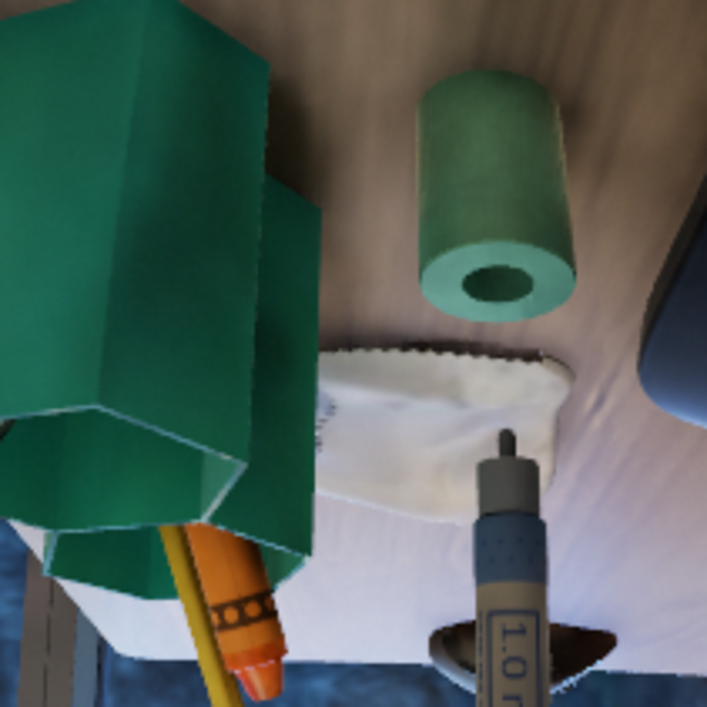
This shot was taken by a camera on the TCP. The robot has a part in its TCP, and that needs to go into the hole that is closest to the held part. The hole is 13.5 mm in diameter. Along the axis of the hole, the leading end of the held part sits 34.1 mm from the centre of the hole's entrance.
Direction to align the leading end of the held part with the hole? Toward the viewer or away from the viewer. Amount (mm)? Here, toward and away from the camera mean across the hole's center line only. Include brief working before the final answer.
Leading end at (506, 428), hole at (498, 284)
Gap along the axis ≈ 34.1 mm
Pushed straight in, it lands at (498, 258)
Its miss has a component of 25.9 px toward the viewer
Scale that way ≈ 2.9 px/mm
Offset = 25.9 / 2.9 = 8.9 mm
Answer: away, 8.9 mm

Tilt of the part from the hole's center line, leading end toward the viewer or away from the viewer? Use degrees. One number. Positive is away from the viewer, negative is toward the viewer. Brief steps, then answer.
Leading end at (506, 428)
30 mm back along its center line: (511, 605)
If it were straight, that would be at (510, 600)
The difference has a component of 5.5 px away from the viewer
At about 1.65 px/mm, that's 5.5 / 1.65 = 3.3 mm
Its tail end leans asin(3.3 / 30) = 6° that way, so its leading end points toward the viewer
Answer: -6
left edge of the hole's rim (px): (461, 285)
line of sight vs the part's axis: 72°
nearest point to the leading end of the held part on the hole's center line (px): (505, 449)
